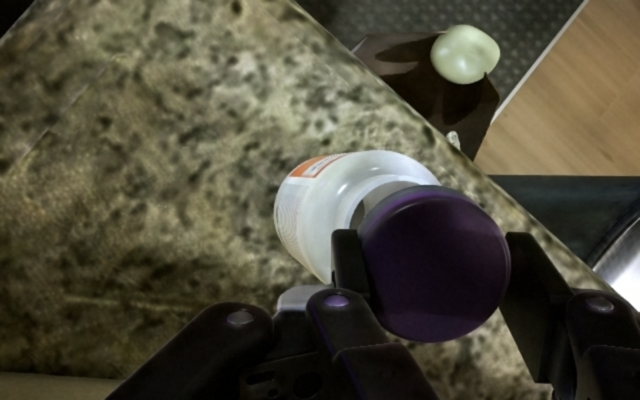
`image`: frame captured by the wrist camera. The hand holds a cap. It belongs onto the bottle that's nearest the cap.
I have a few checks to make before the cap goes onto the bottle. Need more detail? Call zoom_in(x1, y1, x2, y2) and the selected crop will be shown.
zoom_in(290, 160, 520, 390)
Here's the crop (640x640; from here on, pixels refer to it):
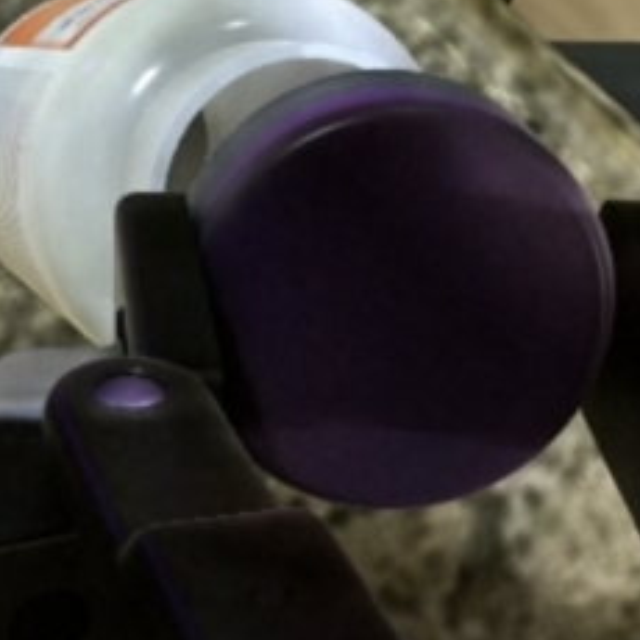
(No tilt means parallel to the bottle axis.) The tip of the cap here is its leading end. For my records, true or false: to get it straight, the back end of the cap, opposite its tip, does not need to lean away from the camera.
False
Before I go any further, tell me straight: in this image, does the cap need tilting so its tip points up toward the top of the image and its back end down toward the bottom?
No
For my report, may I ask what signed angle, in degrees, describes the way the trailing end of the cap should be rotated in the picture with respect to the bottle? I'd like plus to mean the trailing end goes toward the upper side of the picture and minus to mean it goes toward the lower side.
+14°
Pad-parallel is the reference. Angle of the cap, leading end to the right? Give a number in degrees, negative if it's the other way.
-1
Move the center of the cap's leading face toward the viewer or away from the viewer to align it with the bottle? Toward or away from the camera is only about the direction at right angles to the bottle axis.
toward
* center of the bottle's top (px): [308, 206]
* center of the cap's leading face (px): [373, 266]
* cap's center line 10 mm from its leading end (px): [393, 301]
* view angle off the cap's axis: 22°
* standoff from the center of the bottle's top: 13.6 mm
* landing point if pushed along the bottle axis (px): [328, 249]
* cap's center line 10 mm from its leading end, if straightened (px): [411, 280]
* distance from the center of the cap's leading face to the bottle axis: 5.1 mm
